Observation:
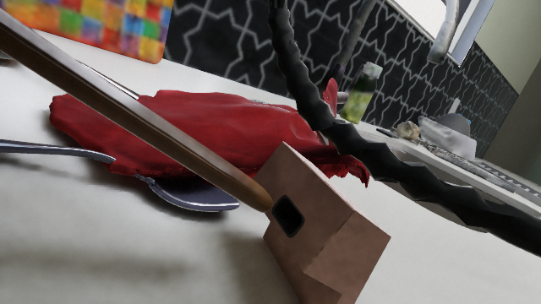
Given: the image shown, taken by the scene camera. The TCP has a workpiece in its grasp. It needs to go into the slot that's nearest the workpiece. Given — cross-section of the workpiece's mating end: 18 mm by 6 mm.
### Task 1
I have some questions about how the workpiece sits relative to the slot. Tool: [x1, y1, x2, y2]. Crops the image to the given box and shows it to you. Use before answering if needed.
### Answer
[100, 74, 330, 304]
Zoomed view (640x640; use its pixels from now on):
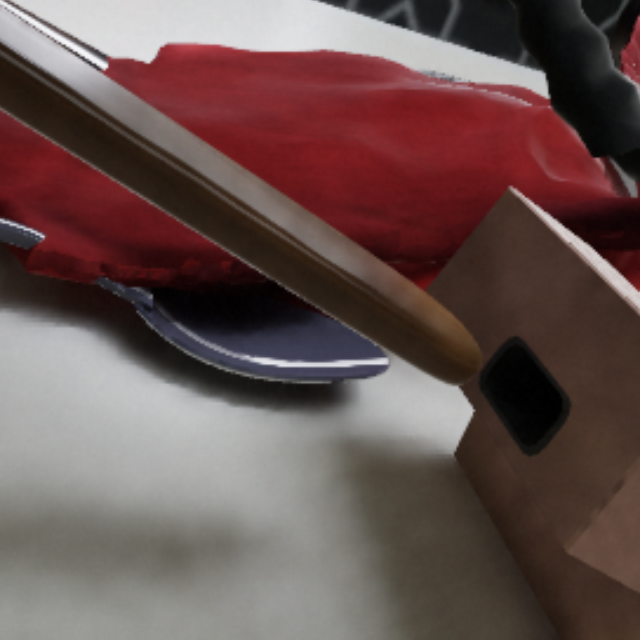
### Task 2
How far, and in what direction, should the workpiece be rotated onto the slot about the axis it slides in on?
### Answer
5 degrees counterclockwise
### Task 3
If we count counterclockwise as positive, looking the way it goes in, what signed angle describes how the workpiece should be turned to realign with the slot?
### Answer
5°
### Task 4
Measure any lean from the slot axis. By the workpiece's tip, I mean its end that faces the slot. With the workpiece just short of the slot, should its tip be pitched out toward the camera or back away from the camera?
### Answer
Out toward the camera
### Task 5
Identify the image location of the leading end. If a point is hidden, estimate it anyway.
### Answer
[469, 361]
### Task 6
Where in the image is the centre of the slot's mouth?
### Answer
[522, 392]
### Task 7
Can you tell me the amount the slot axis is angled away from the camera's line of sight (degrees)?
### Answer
54 degrees
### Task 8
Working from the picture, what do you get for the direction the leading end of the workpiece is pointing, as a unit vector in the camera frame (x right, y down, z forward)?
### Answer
[0.66, 0.51, 0.55]
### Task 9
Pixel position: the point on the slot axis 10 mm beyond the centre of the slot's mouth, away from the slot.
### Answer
[475, 362]
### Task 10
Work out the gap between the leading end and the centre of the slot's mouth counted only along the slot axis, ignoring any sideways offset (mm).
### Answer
11.1 mm
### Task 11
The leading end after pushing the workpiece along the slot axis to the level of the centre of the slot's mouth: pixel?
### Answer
[521, 394]
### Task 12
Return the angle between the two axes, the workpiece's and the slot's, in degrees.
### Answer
5 degrees
